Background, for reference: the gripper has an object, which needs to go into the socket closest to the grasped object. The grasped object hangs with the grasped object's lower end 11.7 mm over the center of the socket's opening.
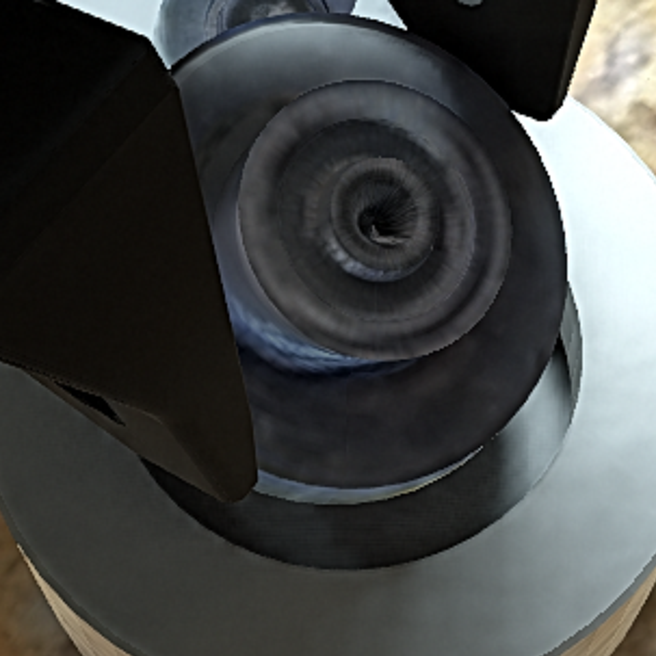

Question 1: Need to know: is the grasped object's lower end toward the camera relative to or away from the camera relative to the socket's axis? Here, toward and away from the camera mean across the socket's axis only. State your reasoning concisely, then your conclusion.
Lower end at [326, 261], socket at [347, 345]
Gap along the axis ≈ 11.7 mm
Pushed straight in, it lands at [328, 311]
Its miss has a component of 34.6 px away from the camera
Scale that way ≈ 8.45 px/mm
Offset = 34.6 / 8.45 = 4.1 mm
Final answer: away

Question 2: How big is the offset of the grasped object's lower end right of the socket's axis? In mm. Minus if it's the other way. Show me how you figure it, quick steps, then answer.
Lower end at [326, 261], socket at [347, 345]
Gap along the axis ≈ 11.7 mm
Pushed straight in, it lands at [328, 311]
Its miss has a component of 18.3 px left
Scale that way ≈ 9.31 px/mm
Offset = 18.3 / 9.31 = 2.0 mm
Final answer: -2.0

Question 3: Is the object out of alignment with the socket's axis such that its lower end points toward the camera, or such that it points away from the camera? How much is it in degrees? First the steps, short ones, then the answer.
Lower end at [326, 261]
10 mm back along its center line: [356, 237]
If it were straight, that would be at [324, 214]
The difference has a component of 20.4 px toward the camera
At about 9.17 px/mm, that's 20.4 / 9.17 = 2.2 mm
Its back end leans asin(2.2 / 10) = 13° that way, so its lower end points away from the camera
Final answer: away, 13 degrees

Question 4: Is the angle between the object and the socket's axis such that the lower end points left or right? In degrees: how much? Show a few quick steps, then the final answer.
Lower end at [326, 261]
10 mm back along its center line: [356, 237]
If it were straight, that would be at [324, 214]
The difference has a component of 30.5 px right
At about 10.33 px/mm, that's 30.5 / 10.33 = 3.0 mm
Its back end leans asin(3.0 / 10) = 17° that way, so its lower end points left
Final answer: left, 17 degrees

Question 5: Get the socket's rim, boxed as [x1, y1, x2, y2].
[111, 140, 582, 569]

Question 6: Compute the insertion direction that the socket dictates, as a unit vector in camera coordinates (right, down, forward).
[-0.03, 0.35, 0.93]

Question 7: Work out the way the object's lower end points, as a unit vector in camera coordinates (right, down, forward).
[-0.34, 0.13, 0.93]
